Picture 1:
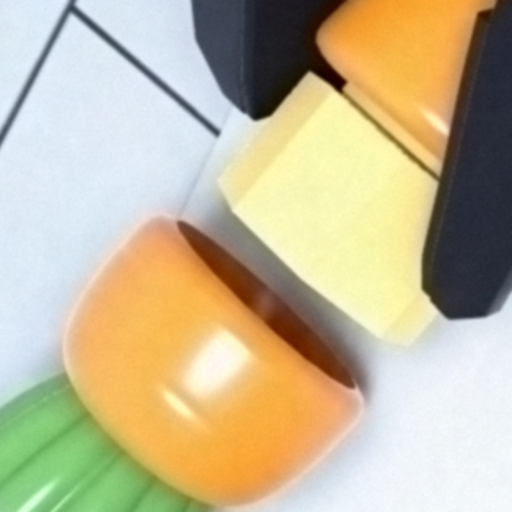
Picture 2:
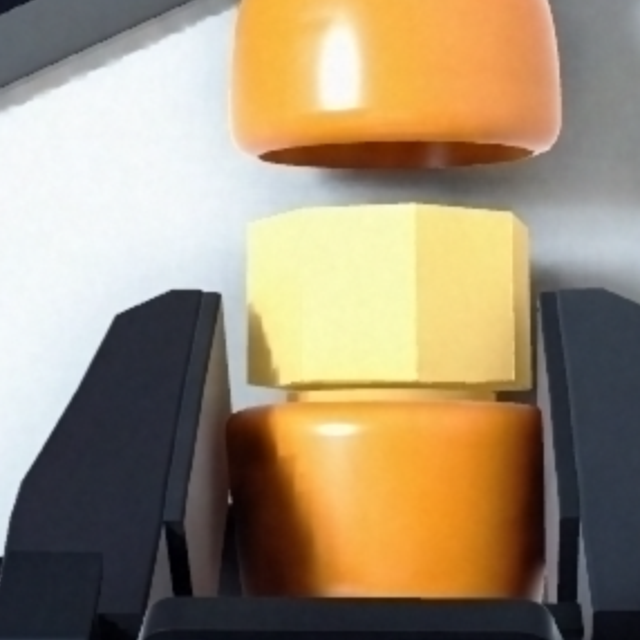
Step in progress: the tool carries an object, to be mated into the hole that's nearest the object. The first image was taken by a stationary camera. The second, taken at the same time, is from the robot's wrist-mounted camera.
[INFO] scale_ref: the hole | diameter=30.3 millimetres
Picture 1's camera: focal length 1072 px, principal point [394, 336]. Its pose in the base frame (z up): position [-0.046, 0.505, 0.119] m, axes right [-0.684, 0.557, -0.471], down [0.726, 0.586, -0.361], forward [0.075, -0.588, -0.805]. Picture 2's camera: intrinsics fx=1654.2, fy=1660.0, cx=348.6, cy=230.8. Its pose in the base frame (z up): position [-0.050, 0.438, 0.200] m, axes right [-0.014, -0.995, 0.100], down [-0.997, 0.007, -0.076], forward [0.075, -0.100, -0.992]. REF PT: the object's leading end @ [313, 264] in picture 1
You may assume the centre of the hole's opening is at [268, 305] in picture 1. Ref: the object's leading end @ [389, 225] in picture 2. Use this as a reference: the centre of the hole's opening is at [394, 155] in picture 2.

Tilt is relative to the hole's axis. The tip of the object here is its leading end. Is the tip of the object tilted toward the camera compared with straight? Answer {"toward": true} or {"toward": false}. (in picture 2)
{"toward": false}
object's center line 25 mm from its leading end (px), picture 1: [447, 112]
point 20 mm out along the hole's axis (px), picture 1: [378, 190]
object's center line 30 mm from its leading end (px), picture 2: [391, 500]
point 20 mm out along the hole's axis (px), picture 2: [397, 336]
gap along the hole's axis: 7.8 mm
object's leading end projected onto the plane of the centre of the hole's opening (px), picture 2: [388, 155]
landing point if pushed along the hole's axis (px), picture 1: [271, 309]
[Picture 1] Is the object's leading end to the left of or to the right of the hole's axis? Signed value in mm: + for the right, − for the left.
+0.6
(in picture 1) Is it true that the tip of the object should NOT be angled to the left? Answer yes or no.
no
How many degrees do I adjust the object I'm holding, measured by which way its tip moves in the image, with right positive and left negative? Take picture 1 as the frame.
-2.5°
